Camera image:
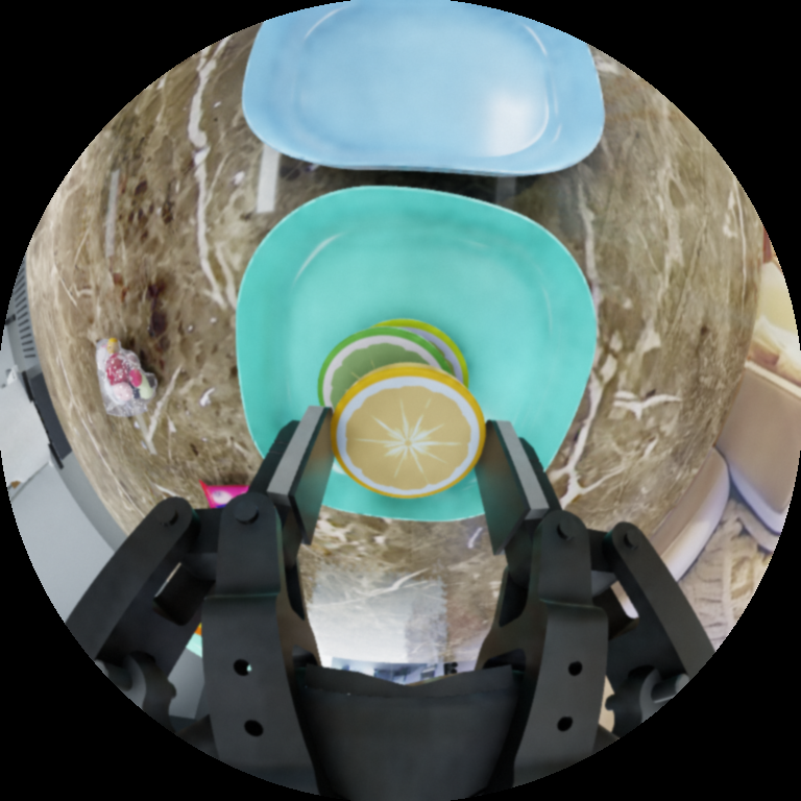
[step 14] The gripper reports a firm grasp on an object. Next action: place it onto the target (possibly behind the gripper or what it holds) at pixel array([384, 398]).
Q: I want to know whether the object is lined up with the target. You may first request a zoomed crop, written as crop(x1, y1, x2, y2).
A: crop(270, 260, 560, 550)
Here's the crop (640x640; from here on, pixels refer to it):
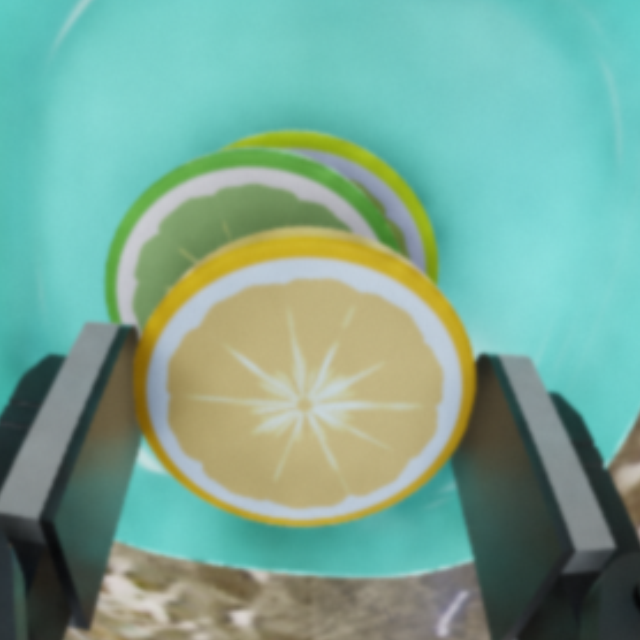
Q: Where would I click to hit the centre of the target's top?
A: x=252, y=305
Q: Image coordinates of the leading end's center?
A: x=303, y=375
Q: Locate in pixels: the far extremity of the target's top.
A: x=246, y=428
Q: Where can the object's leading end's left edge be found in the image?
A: x=147, y=364
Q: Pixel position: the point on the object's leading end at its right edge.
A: x=455, y=384
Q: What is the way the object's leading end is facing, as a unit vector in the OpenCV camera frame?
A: [0.00, -0.44, 0.90]
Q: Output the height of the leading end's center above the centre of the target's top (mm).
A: 9.2 mm
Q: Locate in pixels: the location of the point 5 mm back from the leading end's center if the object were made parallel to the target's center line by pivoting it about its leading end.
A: x=303, y=394
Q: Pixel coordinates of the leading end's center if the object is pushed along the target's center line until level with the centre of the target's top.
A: x=303, y=345
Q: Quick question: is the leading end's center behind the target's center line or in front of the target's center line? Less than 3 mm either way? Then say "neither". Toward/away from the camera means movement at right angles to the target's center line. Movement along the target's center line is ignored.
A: behind
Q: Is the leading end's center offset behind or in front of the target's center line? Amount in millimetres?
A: behind, 6.8 mm
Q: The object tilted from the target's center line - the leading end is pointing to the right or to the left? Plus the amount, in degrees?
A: left, 1°
